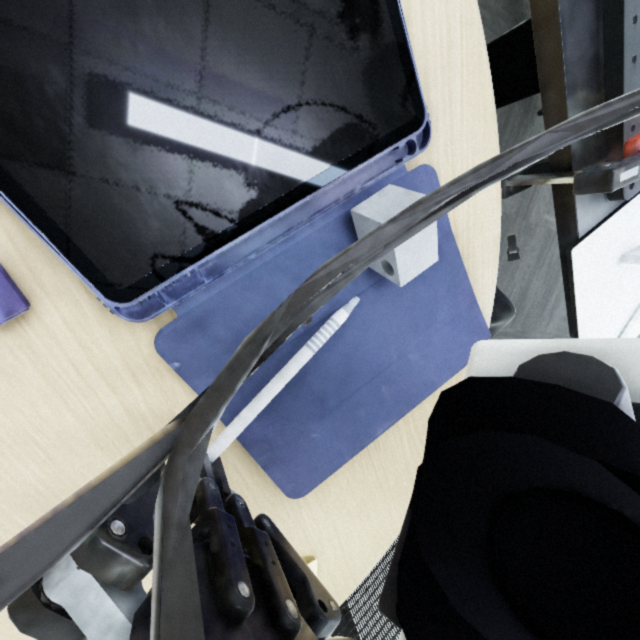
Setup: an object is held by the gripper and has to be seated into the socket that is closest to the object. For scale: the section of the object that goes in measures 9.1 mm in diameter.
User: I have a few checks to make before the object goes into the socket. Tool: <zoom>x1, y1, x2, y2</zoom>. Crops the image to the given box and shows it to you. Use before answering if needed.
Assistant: <zoom>310, 240, 420, 350</zoom>
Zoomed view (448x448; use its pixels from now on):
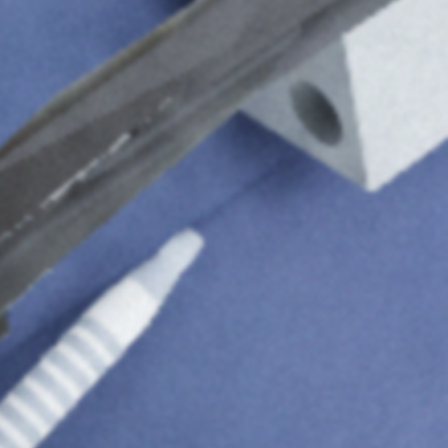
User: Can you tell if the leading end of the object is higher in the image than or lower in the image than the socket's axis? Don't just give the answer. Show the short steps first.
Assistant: Leading end at (196, 234), socket at (315, 113)
Gap along the axis ≈ 29.3 mm
Pushed straight in, it lands at (327, 140)
Its miss has a component of 29.1 px toward the bottom of the picture
Scale that way ≈ 5.7 px/mm
Offset = 29.1 / 5.7 = 5.1 mm
=> Lower
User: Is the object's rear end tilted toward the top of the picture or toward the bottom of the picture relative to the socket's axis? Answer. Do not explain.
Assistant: Down
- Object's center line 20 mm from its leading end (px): (119, 316)
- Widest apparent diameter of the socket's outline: 79 px
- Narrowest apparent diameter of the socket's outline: 35 px
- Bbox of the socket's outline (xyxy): [289, 79, 343, 146]
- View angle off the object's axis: 71°
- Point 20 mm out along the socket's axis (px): (226, 176)
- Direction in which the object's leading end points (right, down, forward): [0.68, -0.71, 0.18]
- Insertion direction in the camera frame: [0.80, -0.57, 0.15]
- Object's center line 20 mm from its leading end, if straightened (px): (104, 300)
